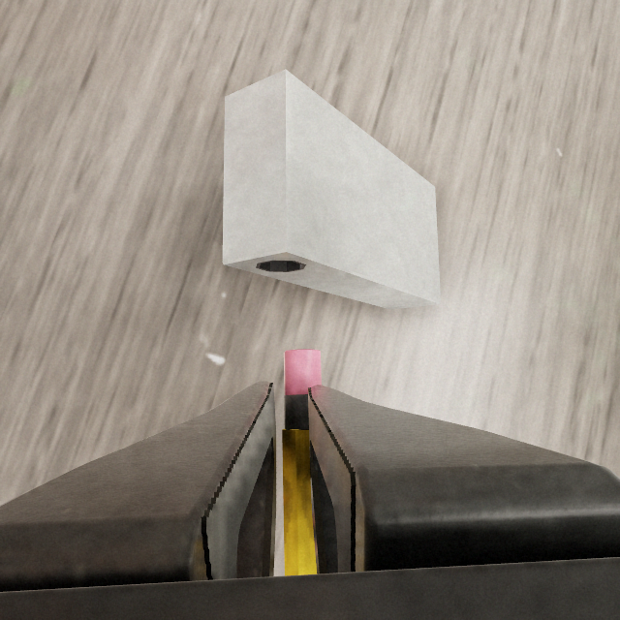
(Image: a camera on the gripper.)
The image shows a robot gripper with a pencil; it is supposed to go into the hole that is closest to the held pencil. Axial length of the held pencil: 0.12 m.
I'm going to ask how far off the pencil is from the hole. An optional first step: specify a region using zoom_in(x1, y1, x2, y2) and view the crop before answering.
zoom_in(150, 190, 400, 440)
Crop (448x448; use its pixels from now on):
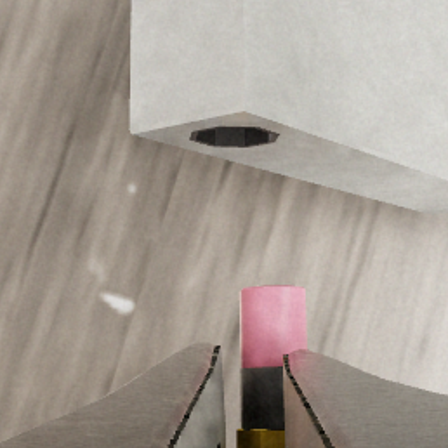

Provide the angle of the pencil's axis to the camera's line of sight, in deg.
84 deg

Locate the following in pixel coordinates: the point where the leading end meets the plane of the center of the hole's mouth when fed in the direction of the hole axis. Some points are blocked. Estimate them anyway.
[270, 152]

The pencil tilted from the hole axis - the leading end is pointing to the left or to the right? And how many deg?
Left, 1 deg

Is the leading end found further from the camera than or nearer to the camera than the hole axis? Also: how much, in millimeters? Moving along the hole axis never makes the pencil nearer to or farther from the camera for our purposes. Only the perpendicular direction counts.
Further, 7.9 mm

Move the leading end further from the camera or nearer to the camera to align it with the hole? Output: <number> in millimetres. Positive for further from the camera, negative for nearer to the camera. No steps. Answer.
-7.9

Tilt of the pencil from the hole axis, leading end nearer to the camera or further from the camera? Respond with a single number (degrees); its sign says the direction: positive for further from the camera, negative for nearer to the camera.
1

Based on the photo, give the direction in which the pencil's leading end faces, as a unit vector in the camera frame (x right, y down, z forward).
[-0.03, -0.98, 0.17]

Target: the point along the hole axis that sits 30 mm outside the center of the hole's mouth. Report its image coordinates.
[235, 410]

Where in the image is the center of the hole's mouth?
[234, 137]

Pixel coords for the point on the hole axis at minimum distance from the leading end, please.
[234, 282]

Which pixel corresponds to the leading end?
[271, 288]

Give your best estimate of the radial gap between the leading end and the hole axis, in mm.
9.0 mm
